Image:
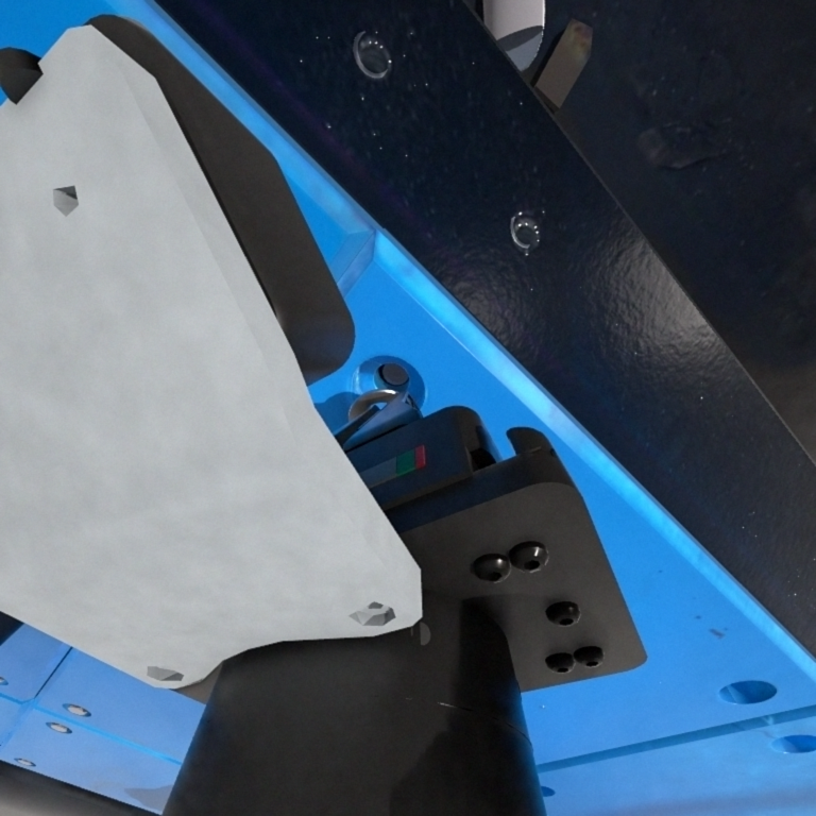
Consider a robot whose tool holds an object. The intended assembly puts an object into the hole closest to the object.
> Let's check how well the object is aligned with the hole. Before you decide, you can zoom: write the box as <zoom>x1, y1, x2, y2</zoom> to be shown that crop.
<zoom>320, 290, 490, 460</zoom>
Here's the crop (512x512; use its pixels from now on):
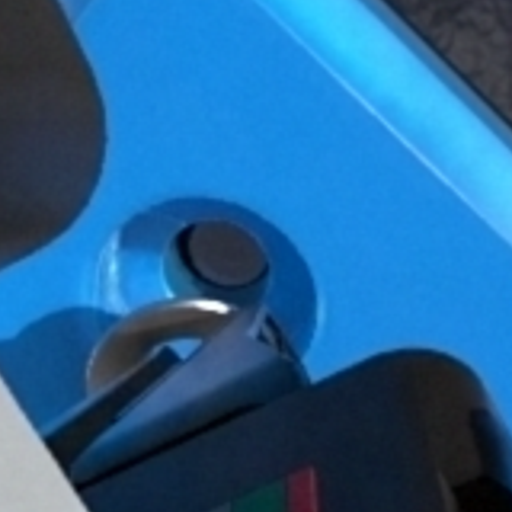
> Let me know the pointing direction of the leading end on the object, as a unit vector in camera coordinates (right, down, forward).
[-0.17, -0.55, 0.81]
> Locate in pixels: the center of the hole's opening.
x=203, y=306
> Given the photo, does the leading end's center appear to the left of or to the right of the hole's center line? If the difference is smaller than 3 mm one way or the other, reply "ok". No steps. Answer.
ok
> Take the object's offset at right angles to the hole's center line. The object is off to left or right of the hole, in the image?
Right
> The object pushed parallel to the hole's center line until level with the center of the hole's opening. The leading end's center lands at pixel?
x=204, y=316
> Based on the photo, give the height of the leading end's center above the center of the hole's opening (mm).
21.8 mm
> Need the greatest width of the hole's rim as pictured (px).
227 px
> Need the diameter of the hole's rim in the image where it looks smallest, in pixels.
201 px
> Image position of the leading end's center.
x=182, y=376
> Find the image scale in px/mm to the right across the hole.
5.7
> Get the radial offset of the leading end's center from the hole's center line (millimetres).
2.1 mm
